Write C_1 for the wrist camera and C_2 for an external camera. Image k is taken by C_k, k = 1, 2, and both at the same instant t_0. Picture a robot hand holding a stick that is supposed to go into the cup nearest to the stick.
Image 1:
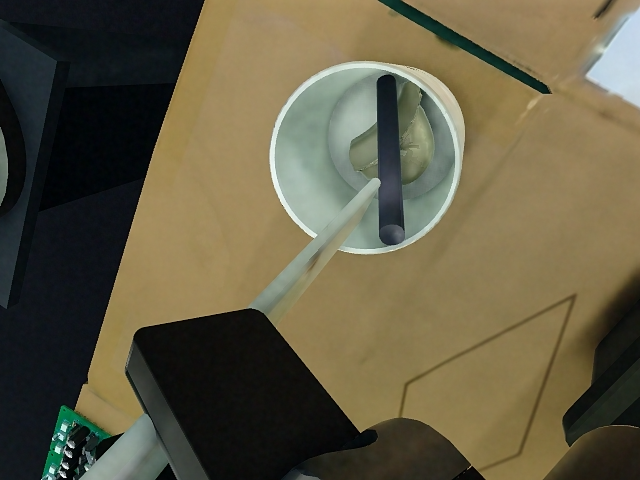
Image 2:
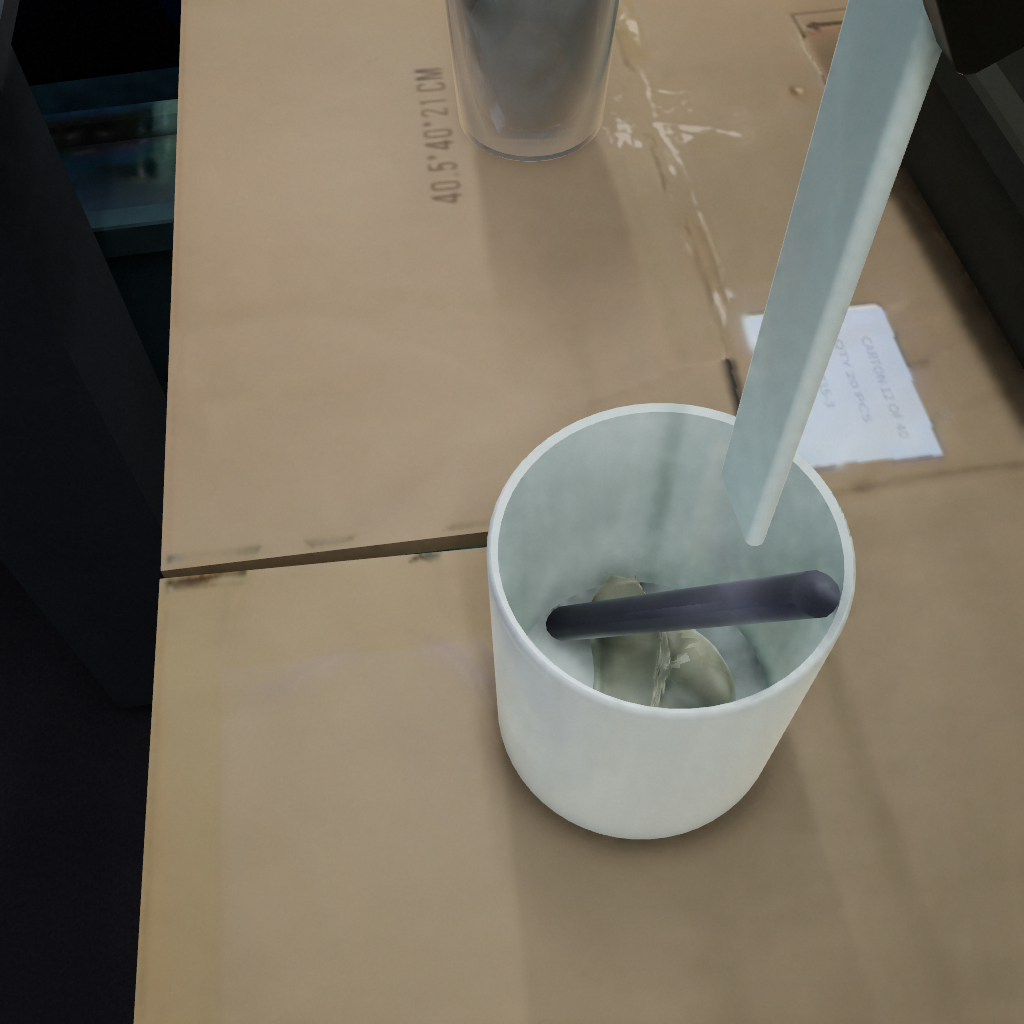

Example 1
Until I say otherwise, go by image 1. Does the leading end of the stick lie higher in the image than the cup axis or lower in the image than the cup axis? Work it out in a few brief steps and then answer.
Leading end at (365, 201), cup at (359, 163)
Gap along the axis ≈ 21.2 mm
Pushed straight in, it lands at (376, 188)
Its miss has a component of 23.8 px toward the bottom of the picture
Scale that way ≈ 2.32 px/mm
Offset = 23.8 / 2.32 = 10.3 mm
Answer: Lower

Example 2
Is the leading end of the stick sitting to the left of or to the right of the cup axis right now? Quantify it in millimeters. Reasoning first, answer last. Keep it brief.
Leading end at (365, 201), cup at (359, 163)
Gap along the axis ≈ 21.2 mm
Pushed straight in, it lands at (376, 188)
Its miss has a component of 17.9 px to the right
Scale that way ≈ 2.32 px/mm
Offset = 17.9 / 2.32 = 7.7 mm
Answer: Right, 7.7 mm

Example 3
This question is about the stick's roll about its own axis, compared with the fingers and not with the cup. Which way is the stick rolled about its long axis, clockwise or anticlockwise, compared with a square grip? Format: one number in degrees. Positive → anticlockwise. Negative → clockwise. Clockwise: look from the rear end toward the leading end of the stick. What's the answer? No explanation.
-2

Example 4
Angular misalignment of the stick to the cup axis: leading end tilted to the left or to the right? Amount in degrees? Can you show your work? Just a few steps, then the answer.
Leading end at (365, 201)
50 mm back along its center line: (326, 245)
If it were straight, that would be at (328, 244)
The difference has a component of 1.9 px to the left
At about 3.31 px/mm, that's 1.9 / 3.31 = 0.6 mm
Its rear end leans asin(0.6 / 50) = 1° that way, so its leading end points to the right
Answer: Right, 1°

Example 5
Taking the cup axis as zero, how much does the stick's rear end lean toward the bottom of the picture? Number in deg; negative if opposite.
0

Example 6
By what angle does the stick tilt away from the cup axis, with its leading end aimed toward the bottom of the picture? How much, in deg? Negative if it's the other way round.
0
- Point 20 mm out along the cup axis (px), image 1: (347, 173)
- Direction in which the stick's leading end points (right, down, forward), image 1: [0.31, -0.33, 0.89]
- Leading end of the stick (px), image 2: (741, 506)
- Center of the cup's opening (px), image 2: (669, 544)
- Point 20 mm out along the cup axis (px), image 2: (680, 494)
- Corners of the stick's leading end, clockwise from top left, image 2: (719, 468), (737, 465), (765, 546), (745, 549)
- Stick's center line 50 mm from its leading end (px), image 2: (791, 344)
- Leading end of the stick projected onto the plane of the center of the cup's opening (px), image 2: (725, 559)
